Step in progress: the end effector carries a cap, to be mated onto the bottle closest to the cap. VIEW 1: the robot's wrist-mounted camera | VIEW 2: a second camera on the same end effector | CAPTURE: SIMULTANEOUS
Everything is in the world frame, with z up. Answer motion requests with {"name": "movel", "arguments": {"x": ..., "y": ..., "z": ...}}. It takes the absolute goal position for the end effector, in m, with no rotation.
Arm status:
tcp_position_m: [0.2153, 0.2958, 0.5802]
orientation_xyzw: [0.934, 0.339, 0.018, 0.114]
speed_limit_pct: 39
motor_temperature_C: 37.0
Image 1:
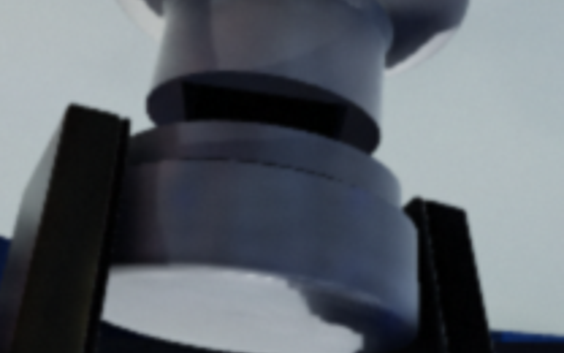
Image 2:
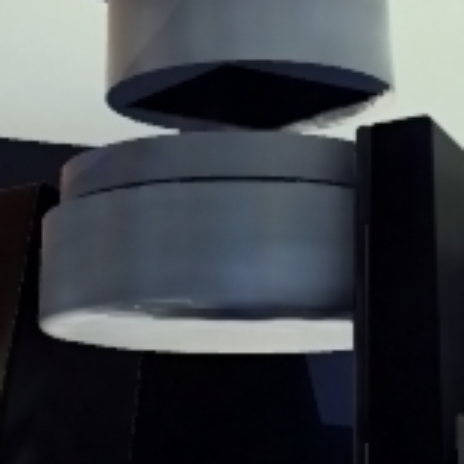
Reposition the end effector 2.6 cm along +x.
{"name": "movel", "arguments": {"x": 0.2413, "y": 0.2958, "z": 0.5802}}

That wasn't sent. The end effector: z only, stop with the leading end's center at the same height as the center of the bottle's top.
{"name": "movel", "arguments": {"x": 0.2153, "y": 0.2958, "z": 0.5717}}
